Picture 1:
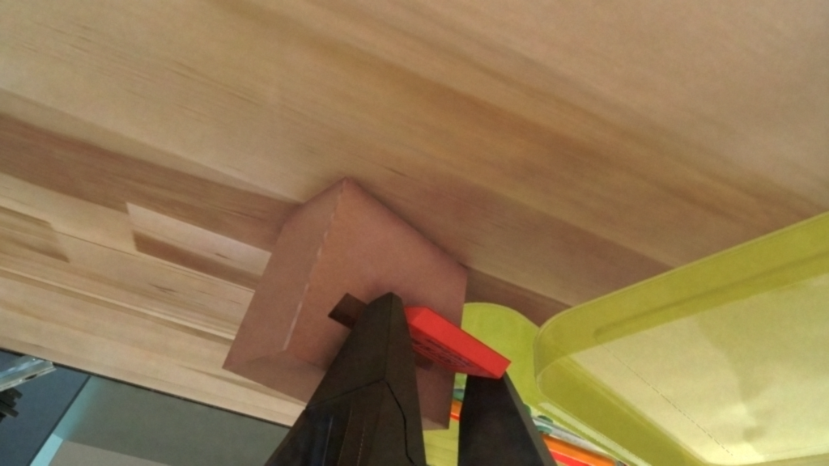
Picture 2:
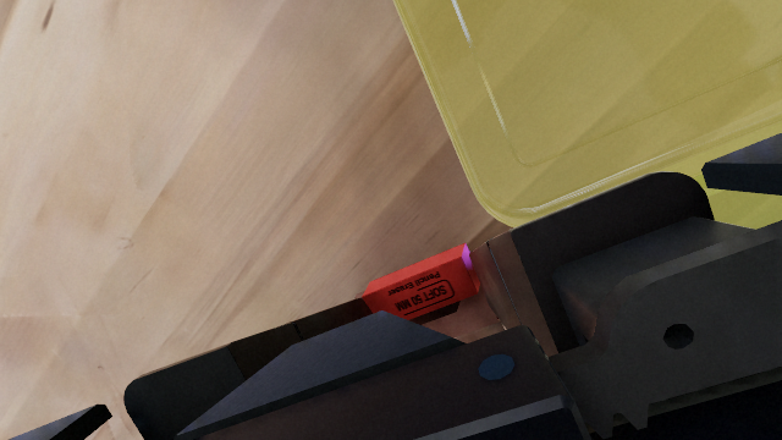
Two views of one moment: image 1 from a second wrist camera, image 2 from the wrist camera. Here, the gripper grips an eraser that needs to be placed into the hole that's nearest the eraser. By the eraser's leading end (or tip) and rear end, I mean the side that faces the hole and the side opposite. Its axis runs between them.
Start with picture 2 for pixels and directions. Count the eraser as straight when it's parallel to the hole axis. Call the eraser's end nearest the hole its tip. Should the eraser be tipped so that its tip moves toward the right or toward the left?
Its tip should move toward the left.
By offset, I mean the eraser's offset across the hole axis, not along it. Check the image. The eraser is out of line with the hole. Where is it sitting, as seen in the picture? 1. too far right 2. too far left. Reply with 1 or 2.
1
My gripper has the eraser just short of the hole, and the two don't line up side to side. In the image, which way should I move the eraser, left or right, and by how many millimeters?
Left, 11 mm
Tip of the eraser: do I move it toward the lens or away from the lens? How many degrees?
Toward the lens, 13°
